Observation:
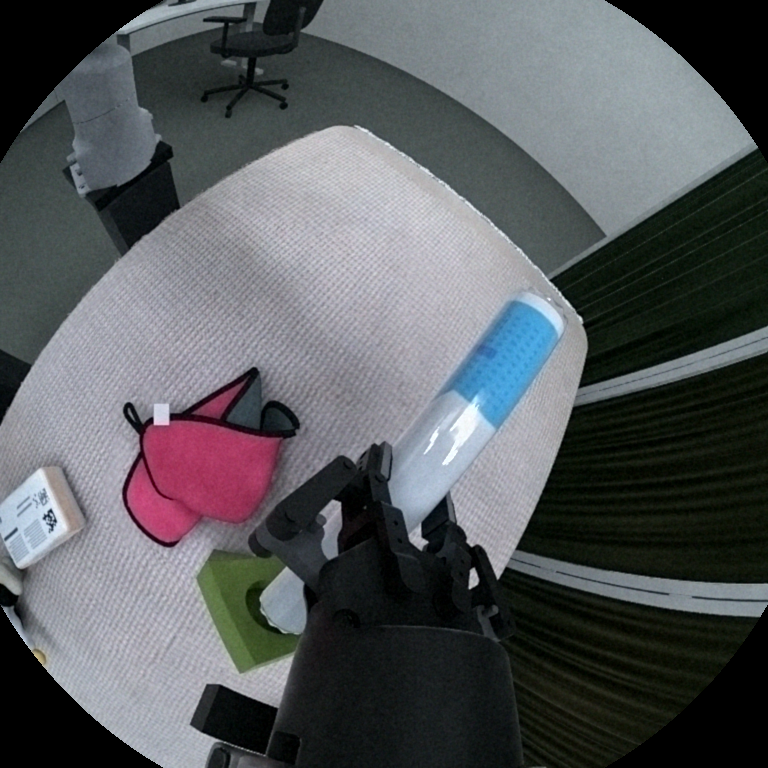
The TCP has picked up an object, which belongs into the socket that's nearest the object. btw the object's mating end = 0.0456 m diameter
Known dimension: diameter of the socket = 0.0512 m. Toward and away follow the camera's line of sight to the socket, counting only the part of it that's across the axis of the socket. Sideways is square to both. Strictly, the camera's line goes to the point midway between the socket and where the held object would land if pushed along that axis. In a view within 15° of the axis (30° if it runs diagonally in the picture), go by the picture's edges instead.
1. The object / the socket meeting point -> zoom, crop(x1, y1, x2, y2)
crop(200, 450, 450, 700)
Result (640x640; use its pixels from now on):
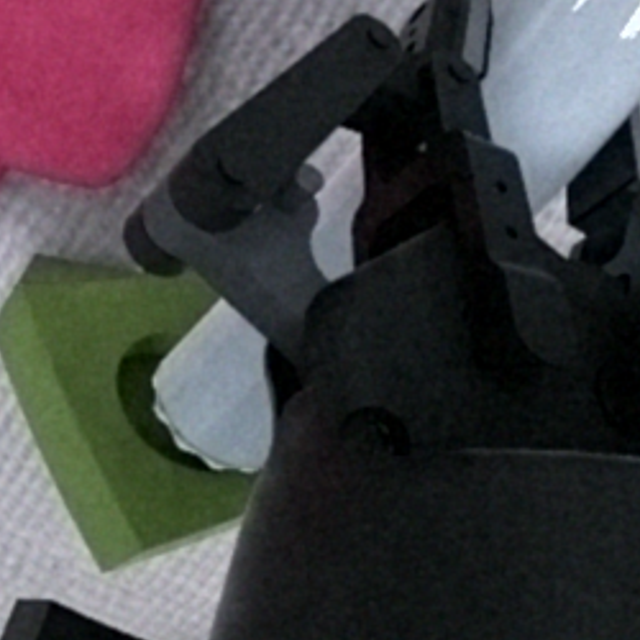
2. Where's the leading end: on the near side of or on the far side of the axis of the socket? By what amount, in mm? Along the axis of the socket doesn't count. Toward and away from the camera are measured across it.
Near side, 0.7 mm
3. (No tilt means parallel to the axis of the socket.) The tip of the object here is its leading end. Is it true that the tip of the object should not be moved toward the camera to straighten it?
Yes
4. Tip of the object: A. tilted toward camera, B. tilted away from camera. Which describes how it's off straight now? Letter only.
A
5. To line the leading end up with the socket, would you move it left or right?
Left
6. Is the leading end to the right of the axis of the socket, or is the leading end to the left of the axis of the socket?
Right
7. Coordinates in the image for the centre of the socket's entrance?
(191, 400)
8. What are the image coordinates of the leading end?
(215, 413)
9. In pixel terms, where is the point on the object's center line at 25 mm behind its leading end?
(257, 374)
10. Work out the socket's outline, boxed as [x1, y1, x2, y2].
[116, 332, 262, 471]
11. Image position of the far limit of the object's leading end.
(248, 384)
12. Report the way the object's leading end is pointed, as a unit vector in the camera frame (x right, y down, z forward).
[-0.63, 0.78, -0.01]
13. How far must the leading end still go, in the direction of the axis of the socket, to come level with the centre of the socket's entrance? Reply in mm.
5.0 mm
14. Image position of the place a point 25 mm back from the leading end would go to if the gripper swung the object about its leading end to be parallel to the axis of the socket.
(253, 381)
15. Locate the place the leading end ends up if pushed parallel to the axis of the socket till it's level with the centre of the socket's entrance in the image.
(208, 419)
